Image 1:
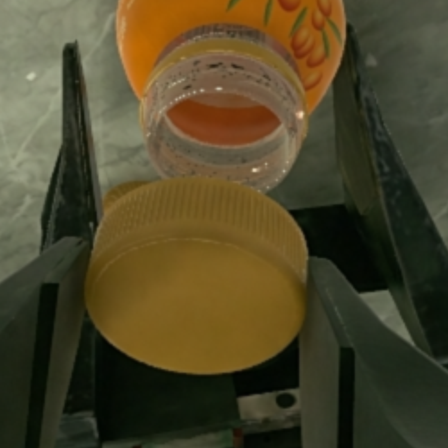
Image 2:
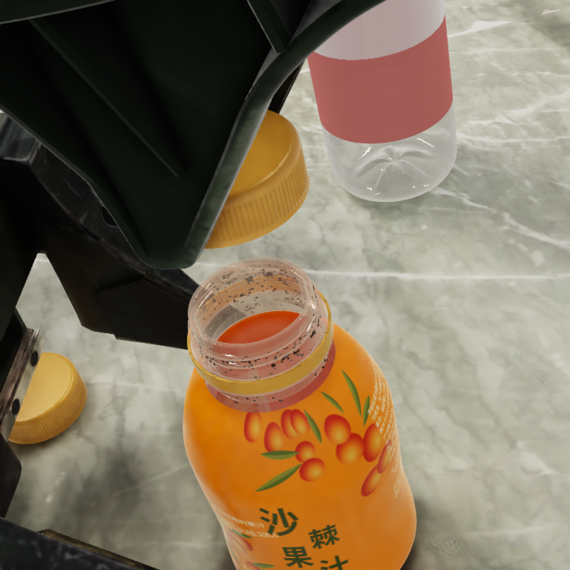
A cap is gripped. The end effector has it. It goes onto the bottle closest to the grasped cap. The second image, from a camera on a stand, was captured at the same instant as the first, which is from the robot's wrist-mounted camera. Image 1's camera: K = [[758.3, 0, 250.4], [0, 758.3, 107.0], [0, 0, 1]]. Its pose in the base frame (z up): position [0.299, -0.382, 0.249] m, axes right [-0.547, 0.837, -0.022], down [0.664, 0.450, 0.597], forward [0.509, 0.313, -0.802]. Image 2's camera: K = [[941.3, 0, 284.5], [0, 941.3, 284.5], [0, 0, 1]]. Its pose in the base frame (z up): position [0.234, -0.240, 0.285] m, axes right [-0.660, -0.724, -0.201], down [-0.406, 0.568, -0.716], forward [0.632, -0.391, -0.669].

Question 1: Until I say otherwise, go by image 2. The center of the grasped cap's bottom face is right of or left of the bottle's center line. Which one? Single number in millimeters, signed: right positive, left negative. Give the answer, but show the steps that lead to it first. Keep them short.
Leading end at (228,194), bottle at (249,300)
Gap along the axis ≈ 34.5 mm
Pushed straight on, it lands at (259,294)
Its miss has a component of 10.5 px right
Scale that way ≈ 3.75 px/mm
Offset = 10.5 / 3.75 = 2.8 mm
Final answer: 2.8

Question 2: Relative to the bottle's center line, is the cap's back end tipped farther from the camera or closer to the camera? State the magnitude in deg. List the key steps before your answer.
If it were straight, the cap would be seen about 54° from end-on
It's seen about 55° from end-on
Its back end leans 55 - 54 = 1° farther from the camera, so its leading end points closer to the camera
Final answer: 1° farther

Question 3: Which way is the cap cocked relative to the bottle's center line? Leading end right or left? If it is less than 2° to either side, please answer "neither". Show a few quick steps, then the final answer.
Leading end at (228,194)
10 mm back along its center line: (218,160)
If it were straight, that would be at (217,161)
The difference has a component of 0.7 px right
At about 4.25 px/mm, that's 0.7 / 4.25 = 0.2 mm
Its back end leans asin(0.2 / 10) = 1° that way, so its leading end points left
Final answer: neither
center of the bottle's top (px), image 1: (221,148)
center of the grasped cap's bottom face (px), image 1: (201,255)
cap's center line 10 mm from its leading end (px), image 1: (196,297)
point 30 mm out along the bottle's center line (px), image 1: (213,246)
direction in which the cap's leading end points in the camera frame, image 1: [0.04, -0.59, 0.81]
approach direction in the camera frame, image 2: [0.20, 0.72, 0.67]
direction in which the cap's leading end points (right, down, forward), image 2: [0.19, 0.72, 0.66]
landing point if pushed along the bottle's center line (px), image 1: (212,141)

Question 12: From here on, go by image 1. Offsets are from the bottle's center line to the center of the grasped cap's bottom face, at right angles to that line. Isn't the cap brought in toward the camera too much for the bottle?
Yes

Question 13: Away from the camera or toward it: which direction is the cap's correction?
Away from the camera.

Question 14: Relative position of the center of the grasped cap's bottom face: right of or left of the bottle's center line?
left
